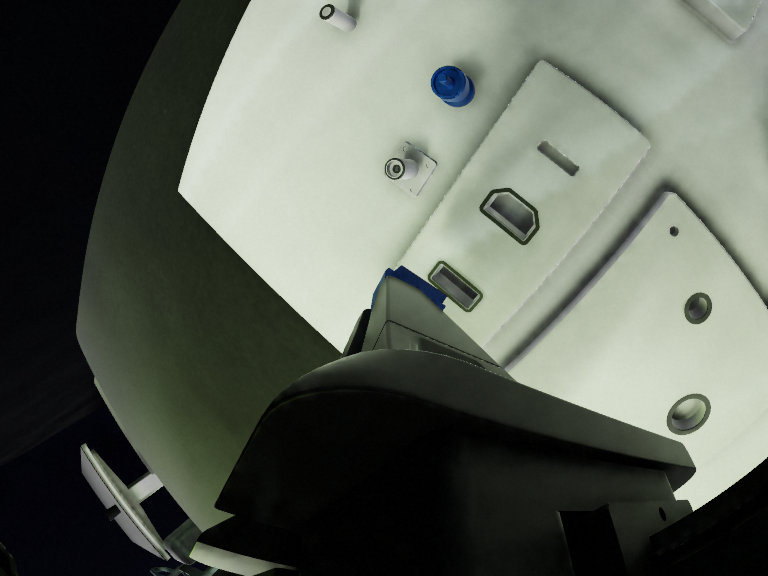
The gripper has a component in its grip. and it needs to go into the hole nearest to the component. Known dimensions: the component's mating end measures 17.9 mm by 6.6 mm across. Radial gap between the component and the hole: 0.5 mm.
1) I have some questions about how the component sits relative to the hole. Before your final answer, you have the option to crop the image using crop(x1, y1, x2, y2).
crop(370, 210, 490, 330)
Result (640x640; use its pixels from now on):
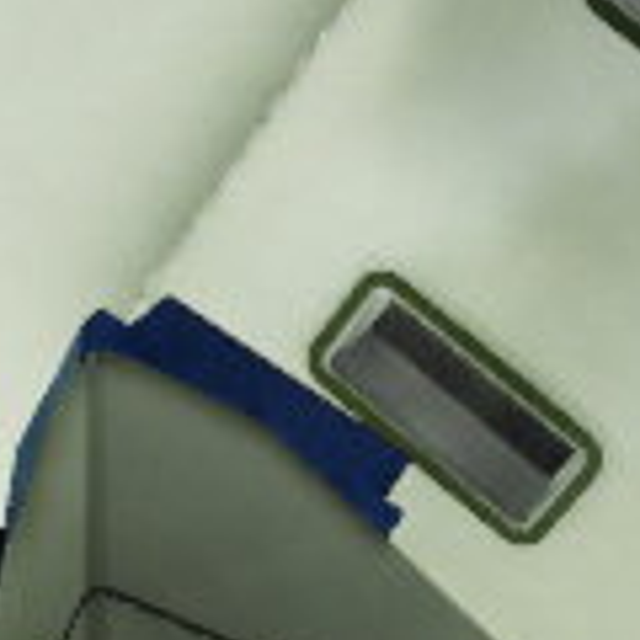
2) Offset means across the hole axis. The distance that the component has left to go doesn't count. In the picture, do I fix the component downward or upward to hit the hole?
Fix it downward in the picture.
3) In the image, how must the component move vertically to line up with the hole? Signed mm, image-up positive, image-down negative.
-7.7 mm
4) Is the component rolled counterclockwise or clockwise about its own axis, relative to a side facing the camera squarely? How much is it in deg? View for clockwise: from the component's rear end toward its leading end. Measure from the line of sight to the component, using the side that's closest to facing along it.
counterclockwise, 10°
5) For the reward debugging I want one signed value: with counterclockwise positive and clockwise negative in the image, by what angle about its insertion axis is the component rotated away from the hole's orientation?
5°
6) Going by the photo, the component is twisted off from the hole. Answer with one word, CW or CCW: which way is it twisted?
CCW
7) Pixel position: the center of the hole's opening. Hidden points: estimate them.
(452, 409)
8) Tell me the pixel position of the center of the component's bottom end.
(265, 415)
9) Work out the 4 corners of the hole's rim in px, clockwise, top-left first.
(381, 290), (582, 457), (522, 527), (325, 363)
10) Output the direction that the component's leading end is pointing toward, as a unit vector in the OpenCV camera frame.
[0.40, -0.34, 0.85]
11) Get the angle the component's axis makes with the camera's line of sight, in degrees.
27°
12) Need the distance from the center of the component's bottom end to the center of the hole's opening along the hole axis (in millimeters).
29.1 mm
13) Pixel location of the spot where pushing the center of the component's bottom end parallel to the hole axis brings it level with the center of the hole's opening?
(399, 303)
